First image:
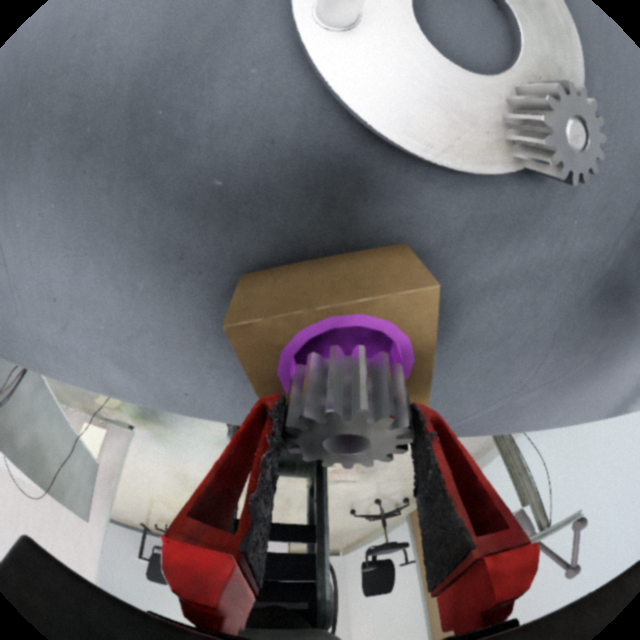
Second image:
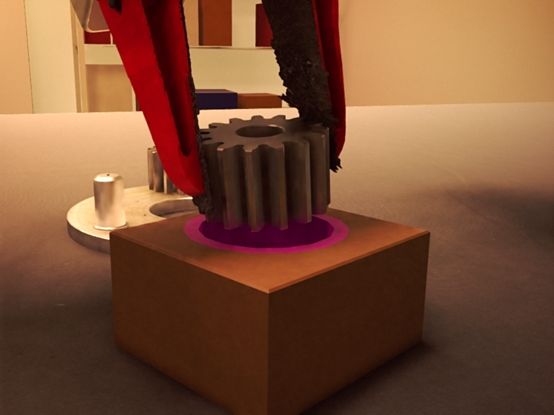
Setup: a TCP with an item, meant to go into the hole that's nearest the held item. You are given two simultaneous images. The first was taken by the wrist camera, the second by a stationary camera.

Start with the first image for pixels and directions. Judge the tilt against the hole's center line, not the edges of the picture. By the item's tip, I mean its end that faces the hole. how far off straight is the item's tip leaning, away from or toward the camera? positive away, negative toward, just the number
-3°

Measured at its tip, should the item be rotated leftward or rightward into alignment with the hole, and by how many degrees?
Leftward, 8°

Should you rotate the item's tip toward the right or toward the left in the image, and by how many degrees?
Toward the left, 8°
